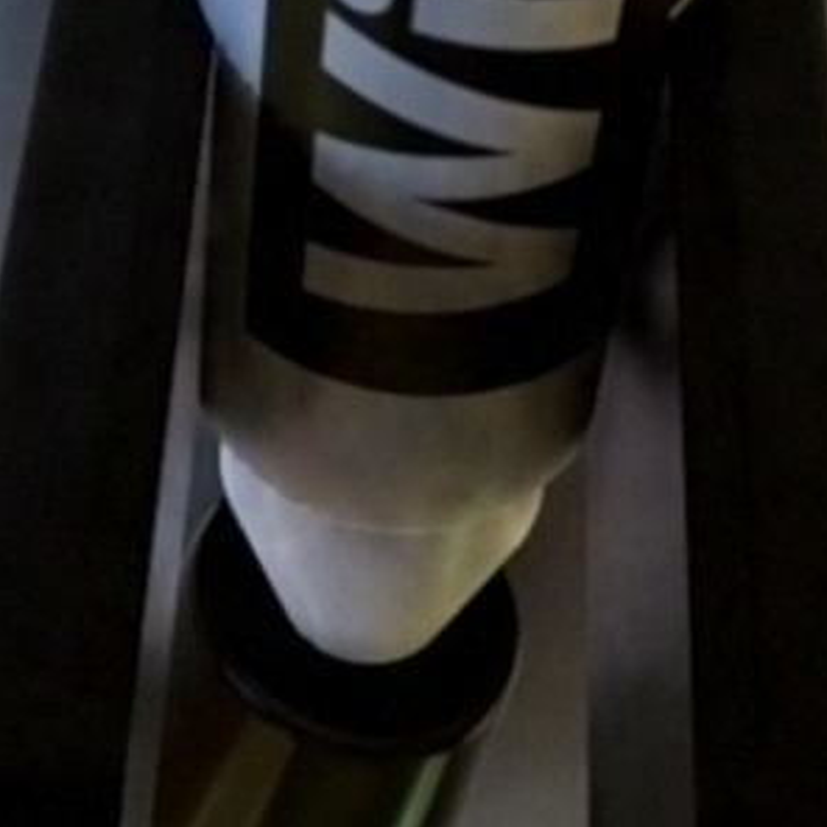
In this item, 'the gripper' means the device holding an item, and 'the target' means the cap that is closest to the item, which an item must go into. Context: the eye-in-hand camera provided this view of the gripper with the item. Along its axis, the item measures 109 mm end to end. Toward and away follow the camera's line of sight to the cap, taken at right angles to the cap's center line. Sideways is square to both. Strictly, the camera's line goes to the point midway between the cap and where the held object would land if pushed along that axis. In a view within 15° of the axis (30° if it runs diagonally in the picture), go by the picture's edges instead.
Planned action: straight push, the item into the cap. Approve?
No. Tilt the item's tail end 10 degrees right and 7 degrees away from the camera, pivoting on its leading end. Shift the item 0.7 mm away from the camera. Then slide it straight in.
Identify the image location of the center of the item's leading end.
(366, 586)
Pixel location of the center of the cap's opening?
(359, 596)
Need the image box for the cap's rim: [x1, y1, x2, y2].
[210, 468, 506, 736]
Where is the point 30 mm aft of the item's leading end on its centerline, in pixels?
(422, 149)
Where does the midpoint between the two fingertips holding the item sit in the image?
(426, 53)
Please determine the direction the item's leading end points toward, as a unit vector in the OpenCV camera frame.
[-0.06, 0.77, 0.63]
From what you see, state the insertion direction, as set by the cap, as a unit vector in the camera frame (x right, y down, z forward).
[-0.26, 0.78, 0.57]
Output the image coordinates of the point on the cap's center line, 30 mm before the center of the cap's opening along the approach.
(560, 157)
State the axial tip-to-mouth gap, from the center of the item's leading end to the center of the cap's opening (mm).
1.8 mm
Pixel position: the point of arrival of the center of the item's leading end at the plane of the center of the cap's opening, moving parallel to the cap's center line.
(355, 608)
